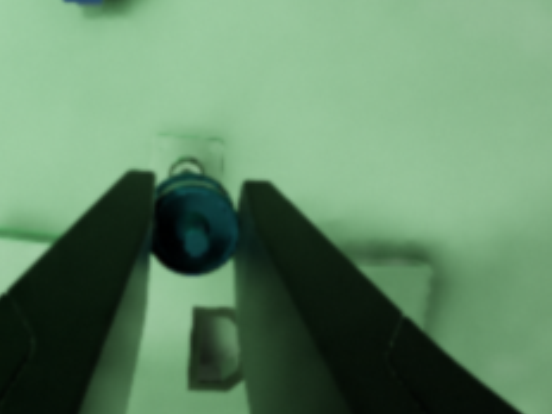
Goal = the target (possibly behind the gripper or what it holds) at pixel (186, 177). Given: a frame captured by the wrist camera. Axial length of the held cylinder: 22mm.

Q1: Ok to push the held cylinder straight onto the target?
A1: No. Move the held cylinder 3 mm up in the image. Then guide it straight on.
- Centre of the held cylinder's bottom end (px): (190, 214)
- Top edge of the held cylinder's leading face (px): (189, 170)
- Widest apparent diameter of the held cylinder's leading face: 87 px
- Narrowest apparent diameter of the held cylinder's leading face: 84 px
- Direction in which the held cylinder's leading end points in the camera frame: [-0.12, 0.01, 0.99]
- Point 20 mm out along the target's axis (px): (186, 187)
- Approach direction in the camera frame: [-0.09, 0.02, 1.00]
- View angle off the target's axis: 5 deg
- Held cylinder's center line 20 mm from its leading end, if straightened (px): (191, 237)
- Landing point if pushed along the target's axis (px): (188, 191)
